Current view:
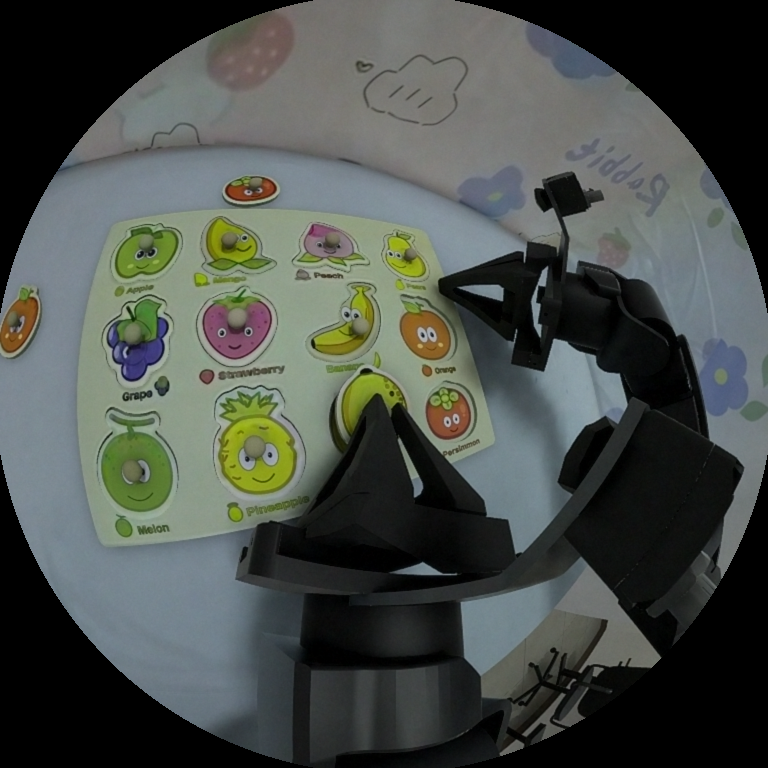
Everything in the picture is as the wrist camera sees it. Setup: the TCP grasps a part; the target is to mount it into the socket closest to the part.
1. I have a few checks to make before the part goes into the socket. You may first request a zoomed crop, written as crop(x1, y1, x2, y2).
crop(270, 320, 450, 500)
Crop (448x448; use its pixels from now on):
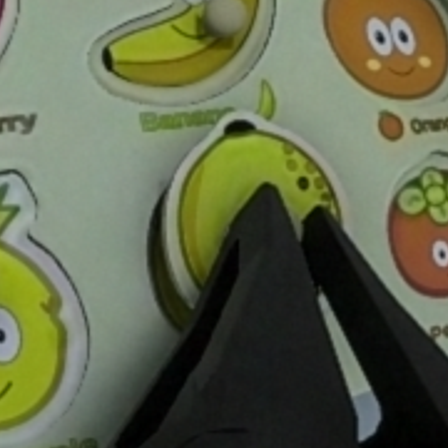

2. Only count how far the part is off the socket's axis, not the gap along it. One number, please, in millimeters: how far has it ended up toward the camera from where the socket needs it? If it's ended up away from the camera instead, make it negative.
-2.5 mm

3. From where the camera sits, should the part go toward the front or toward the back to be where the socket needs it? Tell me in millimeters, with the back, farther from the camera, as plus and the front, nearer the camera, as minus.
-2.5 mm

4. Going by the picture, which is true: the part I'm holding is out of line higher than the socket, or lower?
higher

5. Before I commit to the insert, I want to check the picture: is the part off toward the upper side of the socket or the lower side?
It's off toward the upper side in the picture.

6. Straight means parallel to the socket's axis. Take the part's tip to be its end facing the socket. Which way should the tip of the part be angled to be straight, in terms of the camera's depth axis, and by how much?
Toward the camera, 2.8°

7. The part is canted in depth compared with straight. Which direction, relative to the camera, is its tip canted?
Away from the camera
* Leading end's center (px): (258, 232)
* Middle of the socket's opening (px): (241, 258)
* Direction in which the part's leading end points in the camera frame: [-0.44, 0.20, 0.88]
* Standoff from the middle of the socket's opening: 8.6 mm
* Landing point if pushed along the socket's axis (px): (244, 238)
